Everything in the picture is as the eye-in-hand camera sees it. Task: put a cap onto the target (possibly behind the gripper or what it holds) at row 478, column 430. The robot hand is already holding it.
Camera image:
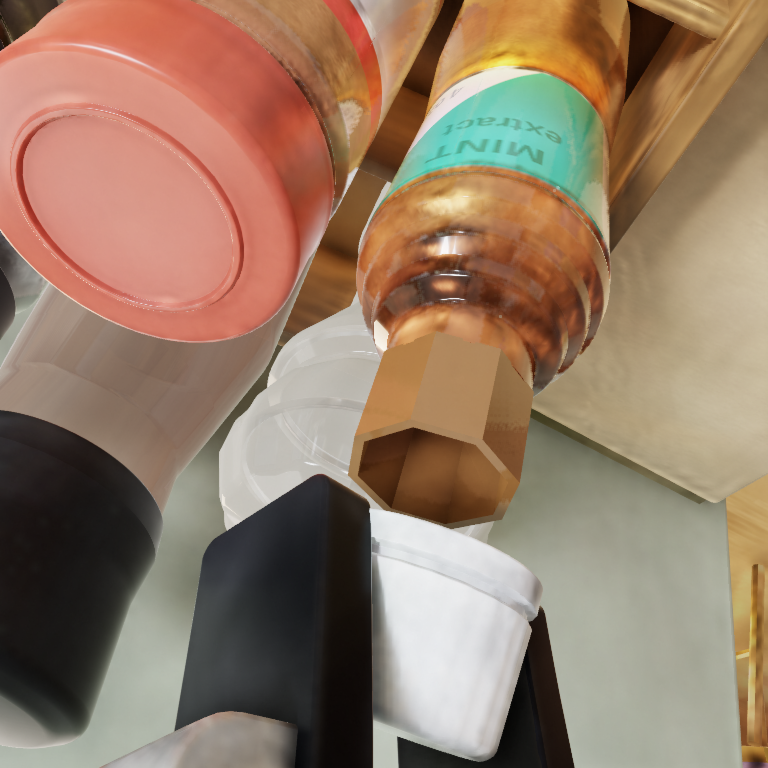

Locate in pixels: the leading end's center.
[424, 554]

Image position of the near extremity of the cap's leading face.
[431, 521]

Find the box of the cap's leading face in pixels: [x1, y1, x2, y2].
[312, 504, 543, 598]

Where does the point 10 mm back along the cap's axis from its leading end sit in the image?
[400, 634]

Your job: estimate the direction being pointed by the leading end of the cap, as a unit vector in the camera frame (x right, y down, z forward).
[0.31, -0.85, 0.42]

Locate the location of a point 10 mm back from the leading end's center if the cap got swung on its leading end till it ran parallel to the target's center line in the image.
[406, 629]

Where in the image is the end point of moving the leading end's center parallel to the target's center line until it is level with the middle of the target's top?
[443, 474]

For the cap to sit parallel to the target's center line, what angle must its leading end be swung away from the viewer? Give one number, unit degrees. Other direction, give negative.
16

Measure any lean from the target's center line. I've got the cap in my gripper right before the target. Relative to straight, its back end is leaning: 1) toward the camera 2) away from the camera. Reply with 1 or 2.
2

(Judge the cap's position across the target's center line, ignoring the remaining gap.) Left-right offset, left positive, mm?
-2 mm

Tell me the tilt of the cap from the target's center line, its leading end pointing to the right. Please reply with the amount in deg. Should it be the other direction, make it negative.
3

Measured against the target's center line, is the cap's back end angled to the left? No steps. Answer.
Yes

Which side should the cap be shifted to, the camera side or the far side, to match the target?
The far side, 2 mm.

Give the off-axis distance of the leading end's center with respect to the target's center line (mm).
2
